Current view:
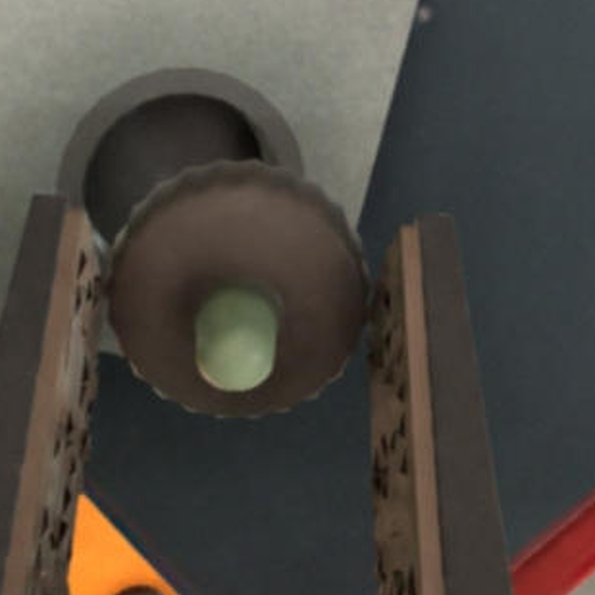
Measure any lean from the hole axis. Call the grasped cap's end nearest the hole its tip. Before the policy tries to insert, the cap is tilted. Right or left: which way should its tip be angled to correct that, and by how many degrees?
Left, 13 degrees

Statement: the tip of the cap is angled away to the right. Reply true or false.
true

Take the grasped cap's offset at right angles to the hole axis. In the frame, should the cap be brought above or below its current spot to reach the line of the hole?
Above

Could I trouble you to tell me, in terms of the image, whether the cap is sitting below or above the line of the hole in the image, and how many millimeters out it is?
Below, 4.0 mm

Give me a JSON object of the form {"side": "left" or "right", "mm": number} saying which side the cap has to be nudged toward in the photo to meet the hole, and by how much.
{"side": "left", "mm": 2.1}

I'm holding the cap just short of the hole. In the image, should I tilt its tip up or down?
Down

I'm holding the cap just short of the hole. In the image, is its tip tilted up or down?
Up
